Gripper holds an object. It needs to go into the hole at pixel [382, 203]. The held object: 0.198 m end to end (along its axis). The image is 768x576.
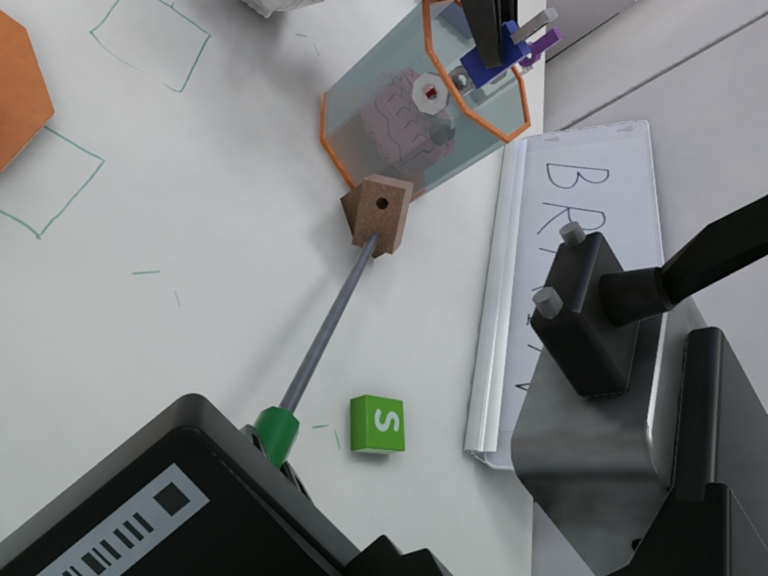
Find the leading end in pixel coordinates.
(375, 234)
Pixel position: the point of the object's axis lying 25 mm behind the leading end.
(365, 254)
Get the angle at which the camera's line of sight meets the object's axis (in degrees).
29.8
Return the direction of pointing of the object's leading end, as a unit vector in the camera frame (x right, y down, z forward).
[0.21, -0.52, 0.82]
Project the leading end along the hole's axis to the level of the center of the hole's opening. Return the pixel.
(376, 234)
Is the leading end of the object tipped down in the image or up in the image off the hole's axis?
Up
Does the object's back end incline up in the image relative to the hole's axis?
No
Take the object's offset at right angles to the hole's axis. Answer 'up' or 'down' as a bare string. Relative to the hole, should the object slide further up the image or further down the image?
up
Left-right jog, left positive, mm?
-4 mm
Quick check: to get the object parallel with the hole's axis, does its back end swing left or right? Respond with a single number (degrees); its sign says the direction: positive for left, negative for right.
-0.3
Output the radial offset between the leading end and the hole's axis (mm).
19
